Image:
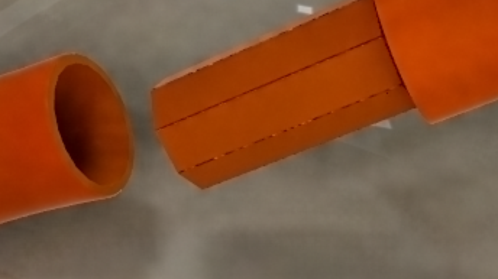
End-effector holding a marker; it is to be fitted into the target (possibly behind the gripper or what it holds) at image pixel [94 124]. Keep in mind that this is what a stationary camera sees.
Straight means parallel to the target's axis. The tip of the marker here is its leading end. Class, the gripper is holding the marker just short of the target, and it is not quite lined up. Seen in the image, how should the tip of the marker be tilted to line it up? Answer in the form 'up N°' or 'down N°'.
up 7.1°
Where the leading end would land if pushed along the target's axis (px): (98, 156)
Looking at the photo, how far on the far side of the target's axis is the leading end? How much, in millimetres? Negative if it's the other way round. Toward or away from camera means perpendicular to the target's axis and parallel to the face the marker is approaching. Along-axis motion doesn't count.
-1
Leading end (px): (184, 133)
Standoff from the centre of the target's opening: 12 mm
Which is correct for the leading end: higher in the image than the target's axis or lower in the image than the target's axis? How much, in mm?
Lower, 4 mm
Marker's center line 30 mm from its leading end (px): (429, 32)
